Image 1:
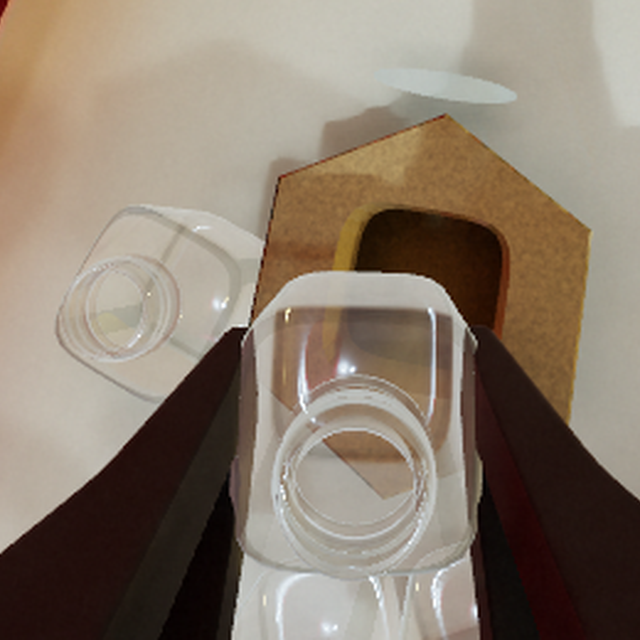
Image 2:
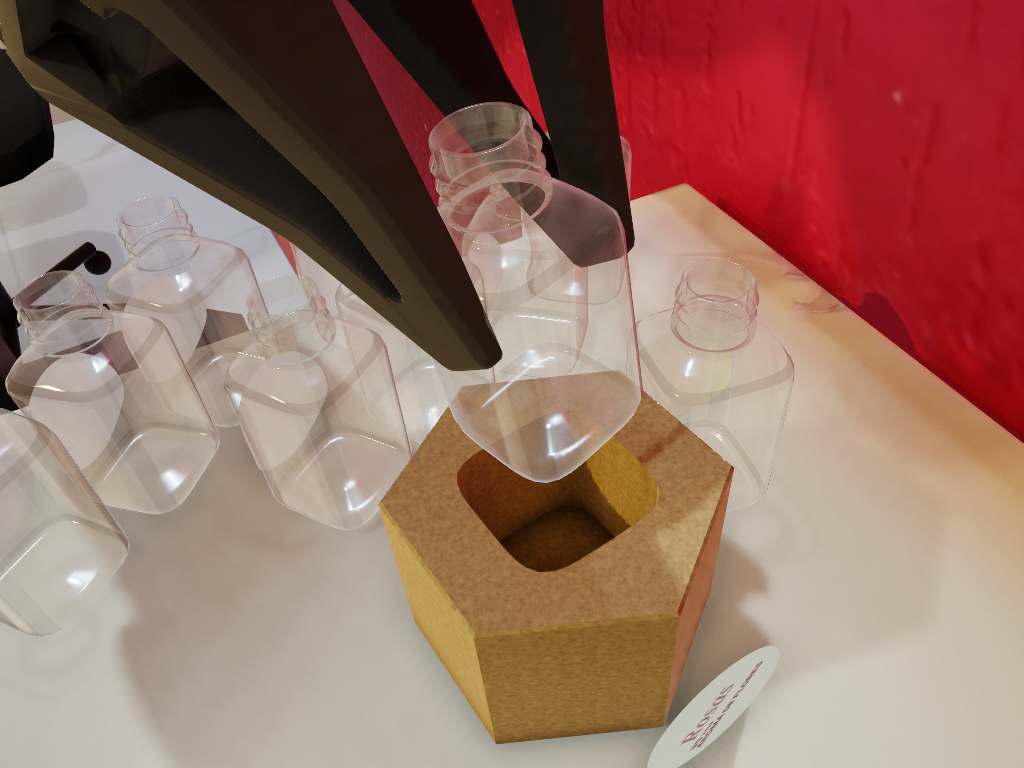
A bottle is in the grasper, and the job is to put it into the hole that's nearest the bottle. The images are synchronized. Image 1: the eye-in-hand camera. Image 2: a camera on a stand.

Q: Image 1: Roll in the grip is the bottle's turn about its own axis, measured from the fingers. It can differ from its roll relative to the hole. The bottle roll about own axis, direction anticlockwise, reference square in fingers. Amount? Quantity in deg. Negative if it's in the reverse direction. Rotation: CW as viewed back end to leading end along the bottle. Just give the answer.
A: -1

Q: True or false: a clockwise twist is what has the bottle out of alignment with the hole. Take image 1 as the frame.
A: False

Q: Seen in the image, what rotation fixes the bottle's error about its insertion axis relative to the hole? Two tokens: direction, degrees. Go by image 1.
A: clockwise 8

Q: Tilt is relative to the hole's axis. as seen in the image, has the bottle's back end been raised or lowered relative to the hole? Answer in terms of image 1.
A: it's been lowered.

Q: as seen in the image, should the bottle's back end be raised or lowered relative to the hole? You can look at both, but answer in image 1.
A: it should be raised.

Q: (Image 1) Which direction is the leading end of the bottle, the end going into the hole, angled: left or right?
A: left

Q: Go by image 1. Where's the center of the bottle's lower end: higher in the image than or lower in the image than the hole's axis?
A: Lower
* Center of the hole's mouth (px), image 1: [416, 297]
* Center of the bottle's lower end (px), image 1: [362, 361]
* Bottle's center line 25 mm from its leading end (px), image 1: [360, 401]
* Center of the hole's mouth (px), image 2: [556, 483]
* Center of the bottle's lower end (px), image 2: [549, 413]
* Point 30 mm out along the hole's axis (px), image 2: [550, 362]
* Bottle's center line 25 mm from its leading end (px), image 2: [524, 314]
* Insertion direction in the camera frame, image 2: [0.07, 0.71, 0.70]
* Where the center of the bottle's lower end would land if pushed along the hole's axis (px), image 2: [550, 430]
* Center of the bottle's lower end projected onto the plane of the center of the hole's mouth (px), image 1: [366, 357]
